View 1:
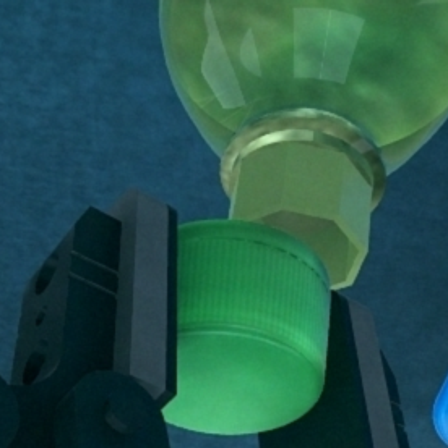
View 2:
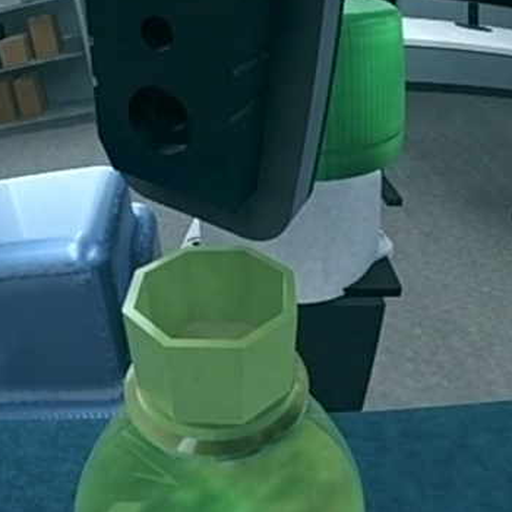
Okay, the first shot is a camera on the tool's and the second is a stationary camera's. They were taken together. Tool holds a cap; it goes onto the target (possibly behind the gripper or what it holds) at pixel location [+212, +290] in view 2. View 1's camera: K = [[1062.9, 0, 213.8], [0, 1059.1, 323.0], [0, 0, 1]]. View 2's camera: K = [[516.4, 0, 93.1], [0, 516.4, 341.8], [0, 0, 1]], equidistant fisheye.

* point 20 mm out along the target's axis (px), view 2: [200, 154]
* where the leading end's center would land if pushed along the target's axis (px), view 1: [242, 195]
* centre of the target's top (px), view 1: [295, 253]
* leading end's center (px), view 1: [228, 285]
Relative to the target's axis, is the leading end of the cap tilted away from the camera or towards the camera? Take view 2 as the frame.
away
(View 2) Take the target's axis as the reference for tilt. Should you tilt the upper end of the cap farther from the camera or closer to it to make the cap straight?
farther
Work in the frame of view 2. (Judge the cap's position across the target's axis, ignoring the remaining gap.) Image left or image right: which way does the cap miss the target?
Image right
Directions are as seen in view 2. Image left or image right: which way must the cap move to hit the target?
Image left
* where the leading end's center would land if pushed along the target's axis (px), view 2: [290, 247]
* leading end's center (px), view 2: [290, 131]
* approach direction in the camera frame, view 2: [0.19, 0.75, 0.64]
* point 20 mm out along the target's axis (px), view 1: [284, 348]
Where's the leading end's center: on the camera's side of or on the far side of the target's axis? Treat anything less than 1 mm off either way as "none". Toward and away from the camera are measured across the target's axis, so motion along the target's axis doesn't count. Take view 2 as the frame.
far side
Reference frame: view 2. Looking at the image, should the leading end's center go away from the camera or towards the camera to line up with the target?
towards
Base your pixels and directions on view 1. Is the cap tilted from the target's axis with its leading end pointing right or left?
left
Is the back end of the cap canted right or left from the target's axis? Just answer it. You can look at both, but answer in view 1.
right
